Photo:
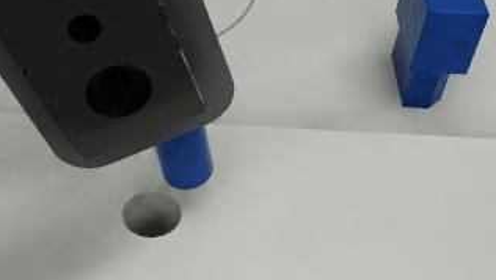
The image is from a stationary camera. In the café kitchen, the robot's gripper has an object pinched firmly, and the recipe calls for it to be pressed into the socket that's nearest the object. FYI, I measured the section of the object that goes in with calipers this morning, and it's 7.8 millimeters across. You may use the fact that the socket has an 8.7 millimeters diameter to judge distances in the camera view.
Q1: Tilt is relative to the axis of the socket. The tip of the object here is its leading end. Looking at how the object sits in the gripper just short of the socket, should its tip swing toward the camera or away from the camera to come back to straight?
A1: Its tip should swing 3.5° toward the camera.

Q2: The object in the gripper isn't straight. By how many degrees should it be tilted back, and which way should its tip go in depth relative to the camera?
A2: 3.5°, tip toward the camera
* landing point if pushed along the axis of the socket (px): (187, 193)

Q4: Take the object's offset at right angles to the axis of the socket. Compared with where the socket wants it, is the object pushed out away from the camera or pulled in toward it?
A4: Pushed out
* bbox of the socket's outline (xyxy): [122, 190, 180, 235]
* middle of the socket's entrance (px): (151, 212)

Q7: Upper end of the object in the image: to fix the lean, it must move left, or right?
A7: right

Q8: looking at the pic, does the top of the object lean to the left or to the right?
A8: left
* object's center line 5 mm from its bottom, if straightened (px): (189, 148)
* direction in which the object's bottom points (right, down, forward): [0.12, 0.63, 0.77]

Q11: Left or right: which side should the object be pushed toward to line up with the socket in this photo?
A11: left

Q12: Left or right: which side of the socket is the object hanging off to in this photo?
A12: right
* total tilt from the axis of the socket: 10.7 degrees
